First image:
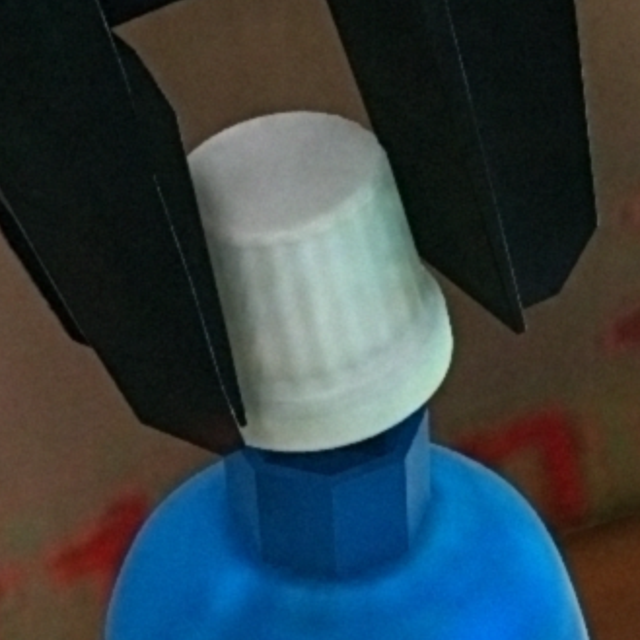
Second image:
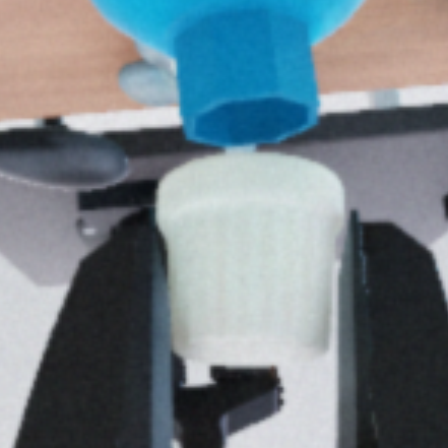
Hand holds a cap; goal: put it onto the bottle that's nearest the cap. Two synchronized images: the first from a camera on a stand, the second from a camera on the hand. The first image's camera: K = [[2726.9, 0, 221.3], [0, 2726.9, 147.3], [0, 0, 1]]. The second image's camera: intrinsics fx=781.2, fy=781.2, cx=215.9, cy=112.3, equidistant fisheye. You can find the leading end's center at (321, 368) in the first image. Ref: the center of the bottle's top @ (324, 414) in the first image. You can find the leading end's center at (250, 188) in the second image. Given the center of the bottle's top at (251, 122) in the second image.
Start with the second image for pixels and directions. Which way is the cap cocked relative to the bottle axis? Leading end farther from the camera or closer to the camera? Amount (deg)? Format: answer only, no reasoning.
5.9° farther
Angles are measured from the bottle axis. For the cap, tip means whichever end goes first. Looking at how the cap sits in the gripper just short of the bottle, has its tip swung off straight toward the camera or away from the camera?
Its tip has swung 5.9° away from the camera.
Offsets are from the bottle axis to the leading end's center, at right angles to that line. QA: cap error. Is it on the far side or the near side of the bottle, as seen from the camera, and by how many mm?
Far side, 3 mm
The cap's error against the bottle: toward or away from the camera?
Away
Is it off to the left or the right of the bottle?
left
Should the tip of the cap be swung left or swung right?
It should be swung left.
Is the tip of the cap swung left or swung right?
It's swung right.
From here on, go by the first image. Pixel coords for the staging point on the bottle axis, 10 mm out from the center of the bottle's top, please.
(319, 338)
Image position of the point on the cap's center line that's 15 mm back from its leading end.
(292, 245)
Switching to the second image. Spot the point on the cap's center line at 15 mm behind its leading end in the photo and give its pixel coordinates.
(250, 291)
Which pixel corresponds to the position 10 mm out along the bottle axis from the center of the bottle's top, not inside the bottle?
(259, 190)
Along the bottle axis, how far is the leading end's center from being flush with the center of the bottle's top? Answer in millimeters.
9 mm
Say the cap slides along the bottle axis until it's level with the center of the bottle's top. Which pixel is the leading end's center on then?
(243, 129)
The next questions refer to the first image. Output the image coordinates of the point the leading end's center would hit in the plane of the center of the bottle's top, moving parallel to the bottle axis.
(325, 434)
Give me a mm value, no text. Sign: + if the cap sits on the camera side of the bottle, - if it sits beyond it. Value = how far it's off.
3
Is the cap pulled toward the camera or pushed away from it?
pulled
